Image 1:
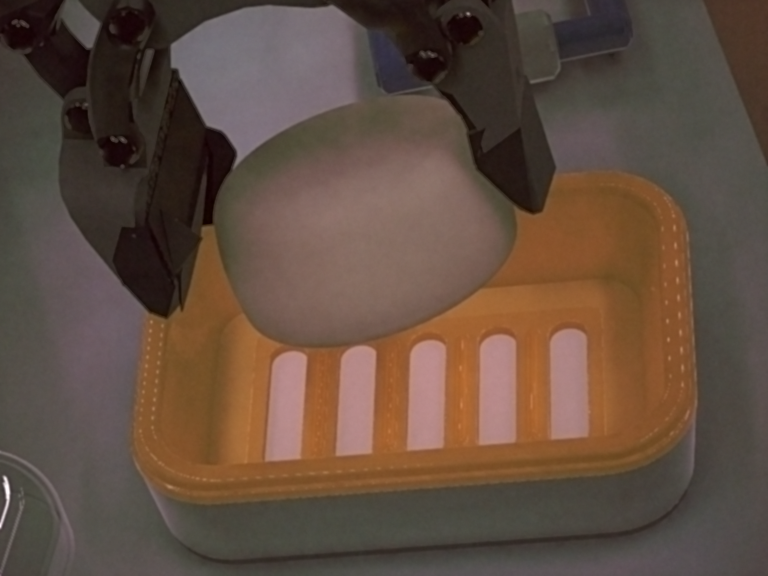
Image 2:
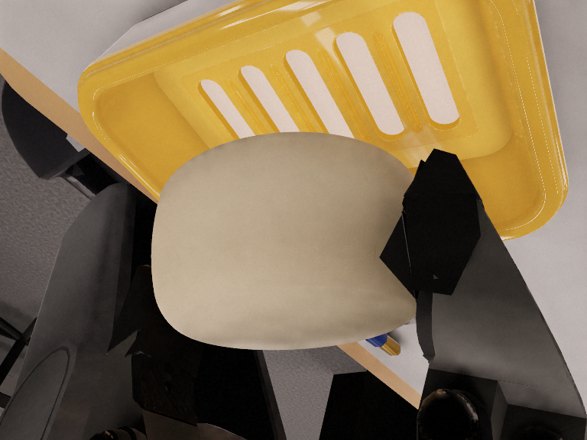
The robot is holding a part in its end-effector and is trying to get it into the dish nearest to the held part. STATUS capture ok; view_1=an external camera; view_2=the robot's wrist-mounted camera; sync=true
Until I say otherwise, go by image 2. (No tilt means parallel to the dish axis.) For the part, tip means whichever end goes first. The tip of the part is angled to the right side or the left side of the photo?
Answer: It is angled to the left side.
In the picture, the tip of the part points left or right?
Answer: left
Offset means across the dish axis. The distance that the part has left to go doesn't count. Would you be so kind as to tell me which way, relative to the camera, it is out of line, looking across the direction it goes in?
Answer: Toward the camera
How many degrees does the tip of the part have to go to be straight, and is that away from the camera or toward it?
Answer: 6°, away from the camera
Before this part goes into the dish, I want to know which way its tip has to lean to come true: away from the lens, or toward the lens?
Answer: Away from the lens
